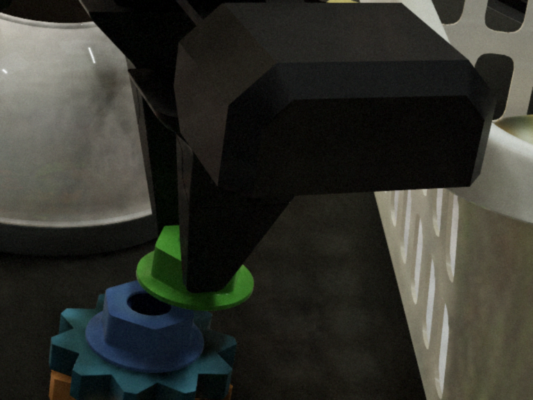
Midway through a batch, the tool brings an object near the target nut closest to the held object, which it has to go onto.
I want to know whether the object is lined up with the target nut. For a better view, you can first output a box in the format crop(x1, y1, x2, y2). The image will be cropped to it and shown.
crop(0, 100, 300, 400)
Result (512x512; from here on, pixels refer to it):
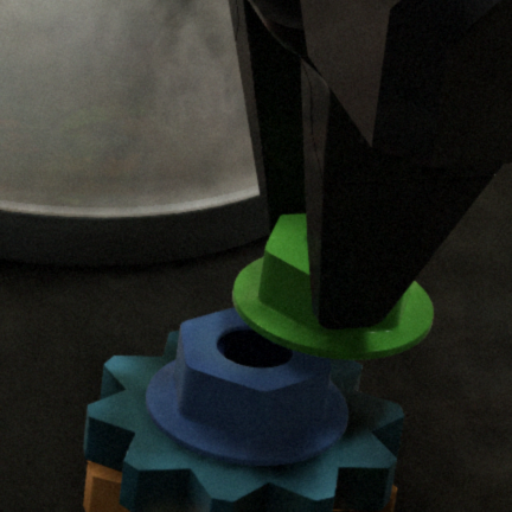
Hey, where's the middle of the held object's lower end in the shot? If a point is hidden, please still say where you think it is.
(332, 308)
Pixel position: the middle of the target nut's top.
(254, 346)
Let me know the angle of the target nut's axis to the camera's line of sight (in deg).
59
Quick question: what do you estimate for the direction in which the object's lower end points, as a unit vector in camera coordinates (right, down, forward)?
[-0.16, 0.88, 0.44]
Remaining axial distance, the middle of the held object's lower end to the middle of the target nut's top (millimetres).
2.7 mm
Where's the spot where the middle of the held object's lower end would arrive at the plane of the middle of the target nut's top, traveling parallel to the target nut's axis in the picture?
(330, 321)
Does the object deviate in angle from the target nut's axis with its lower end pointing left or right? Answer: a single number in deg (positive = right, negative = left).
0
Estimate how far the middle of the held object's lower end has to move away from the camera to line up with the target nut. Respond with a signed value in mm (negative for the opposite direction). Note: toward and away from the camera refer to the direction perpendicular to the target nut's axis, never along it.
-11.2
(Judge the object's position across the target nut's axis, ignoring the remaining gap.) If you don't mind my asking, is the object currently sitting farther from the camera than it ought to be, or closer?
farther
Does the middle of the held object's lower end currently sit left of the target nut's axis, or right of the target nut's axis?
Right
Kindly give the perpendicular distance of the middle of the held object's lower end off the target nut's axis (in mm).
16.4
